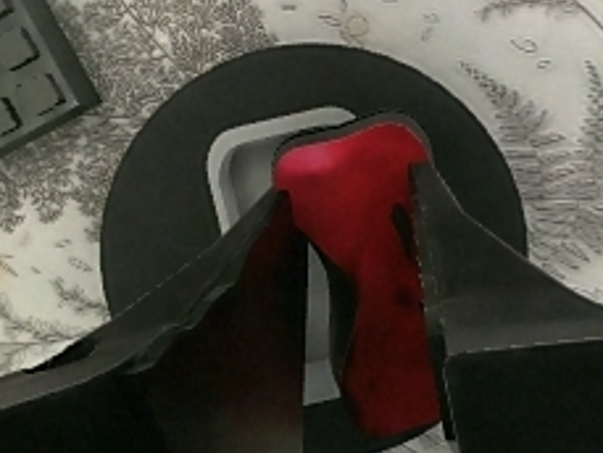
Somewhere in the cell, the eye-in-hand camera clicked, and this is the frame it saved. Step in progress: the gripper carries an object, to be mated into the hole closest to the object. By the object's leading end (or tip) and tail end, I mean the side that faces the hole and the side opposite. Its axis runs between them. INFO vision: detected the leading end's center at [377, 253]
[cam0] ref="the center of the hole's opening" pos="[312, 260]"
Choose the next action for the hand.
Swing the object's tail end 5 degrees closer to the camera, pivoting on its leading end. Turn it 3 degrees clockwise, as seen from its tail end. Move the object 18.5 mm left and 5.7 mm farther from the camera. Then slide it straight in.

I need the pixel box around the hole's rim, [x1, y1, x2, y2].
[209, 116, 412, 396]

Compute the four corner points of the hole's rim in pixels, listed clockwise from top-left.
[209, 150], [355, 116], [412, 366], [271, 396]

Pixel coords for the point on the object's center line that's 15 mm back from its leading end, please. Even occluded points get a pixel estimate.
[381, 276]

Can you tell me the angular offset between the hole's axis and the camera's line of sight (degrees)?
17

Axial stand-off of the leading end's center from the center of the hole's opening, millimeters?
Can't tell exactly from this far: roughly 7 to 26 mm. A closer look would settle it.

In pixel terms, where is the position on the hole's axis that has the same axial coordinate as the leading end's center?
[310, 276]

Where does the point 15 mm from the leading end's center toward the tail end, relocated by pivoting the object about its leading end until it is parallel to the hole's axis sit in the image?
[381, 270]

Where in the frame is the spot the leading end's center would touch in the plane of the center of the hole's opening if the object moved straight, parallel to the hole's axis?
[374, 239]

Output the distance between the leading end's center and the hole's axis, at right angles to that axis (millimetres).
19.3
